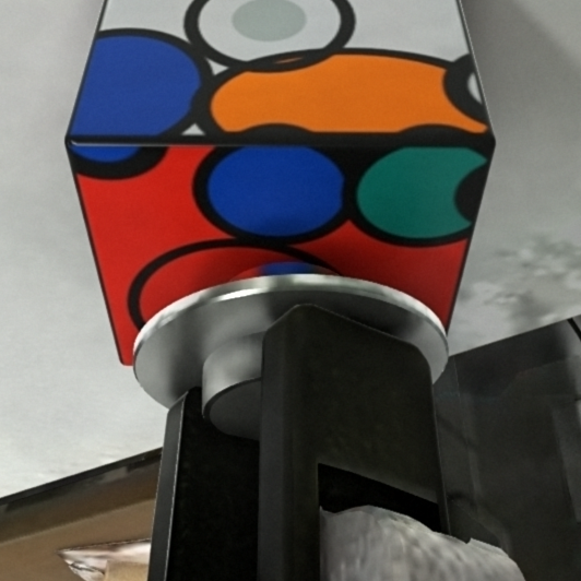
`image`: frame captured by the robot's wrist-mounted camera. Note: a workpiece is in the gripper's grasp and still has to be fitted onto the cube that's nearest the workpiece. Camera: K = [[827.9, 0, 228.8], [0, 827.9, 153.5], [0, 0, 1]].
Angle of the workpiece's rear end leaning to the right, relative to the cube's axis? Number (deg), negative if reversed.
4
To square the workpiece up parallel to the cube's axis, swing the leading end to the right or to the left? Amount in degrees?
right, 4 deg
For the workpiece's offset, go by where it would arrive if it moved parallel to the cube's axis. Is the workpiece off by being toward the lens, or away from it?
Away from the lens, 1 mm.
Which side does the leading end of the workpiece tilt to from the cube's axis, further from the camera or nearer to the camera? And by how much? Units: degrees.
nearer, 5 deg
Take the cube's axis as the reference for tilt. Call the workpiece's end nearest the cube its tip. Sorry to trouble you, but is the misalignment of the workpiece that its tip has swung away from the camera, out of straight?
No
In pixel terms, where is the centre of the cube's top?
[276, 275]
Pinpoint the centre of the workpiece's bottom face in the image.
[285, 297]
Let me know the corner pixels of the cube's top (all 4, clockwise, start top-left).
[60, 140], [500, 142], [439, 376], [118, 369]
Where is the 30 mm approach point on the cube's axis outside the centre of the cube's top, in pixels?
[274, 466]
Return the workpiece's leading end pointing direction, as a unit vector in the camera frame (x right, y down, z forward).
[-0.01, -0.76, 0.65]
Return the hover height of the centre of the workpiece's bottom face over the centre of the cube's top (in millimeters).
3 mm
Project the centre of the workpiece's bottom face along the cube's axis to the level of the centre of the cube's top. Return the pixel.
[285, 278]
